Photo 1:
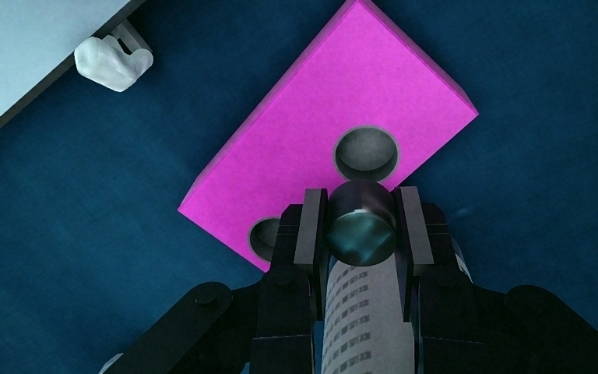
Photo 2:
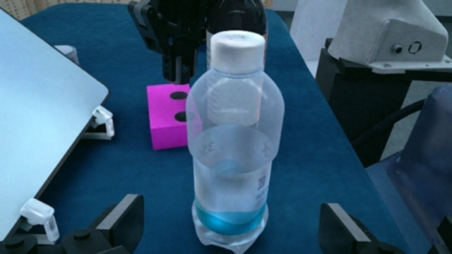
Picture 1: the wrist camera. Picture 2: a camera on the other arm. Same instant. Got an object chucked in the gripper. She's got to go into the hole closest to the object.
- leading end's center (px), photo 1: (360, 206)
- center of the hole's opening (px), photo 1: (366, 156)
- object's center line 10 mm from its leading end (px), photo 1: (361, 225)
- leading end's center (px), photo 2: (181, 80)
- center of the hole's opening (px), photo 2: (178, 95)
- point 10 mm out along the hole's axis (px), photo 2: (178, 88)
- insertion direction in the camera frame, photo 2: [-0.02, 0.83, 0.56]
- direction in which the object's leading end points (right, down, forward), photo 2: [-0.09, 0.81, 0.58]
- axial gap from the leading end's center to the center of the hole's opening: 24.0 mm
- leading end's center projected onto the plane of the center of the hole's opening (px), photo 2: (182, 97)
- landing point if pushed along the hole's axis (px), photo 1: (359, 173)
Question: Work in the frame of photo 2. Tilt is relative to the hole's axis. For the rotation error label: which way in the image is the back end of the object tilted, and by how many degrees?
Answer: Right, 3°
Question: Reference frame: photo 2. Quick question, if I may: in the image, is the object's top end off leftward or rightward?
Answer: It is off 3° rightward.
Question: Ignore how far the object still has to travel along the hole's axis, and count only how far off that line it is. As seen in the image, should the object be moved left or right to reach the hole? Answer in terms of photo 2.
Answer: Left
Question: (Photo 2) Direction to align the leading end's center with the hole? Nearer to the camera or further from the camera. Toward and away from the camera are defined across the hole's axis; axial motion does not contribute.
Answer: further
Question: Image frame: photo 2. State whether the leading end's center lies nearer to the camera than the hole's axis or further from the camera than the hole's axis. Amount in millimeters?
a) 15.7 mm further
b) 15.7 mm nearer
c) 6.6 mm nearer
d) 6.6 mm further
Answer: c
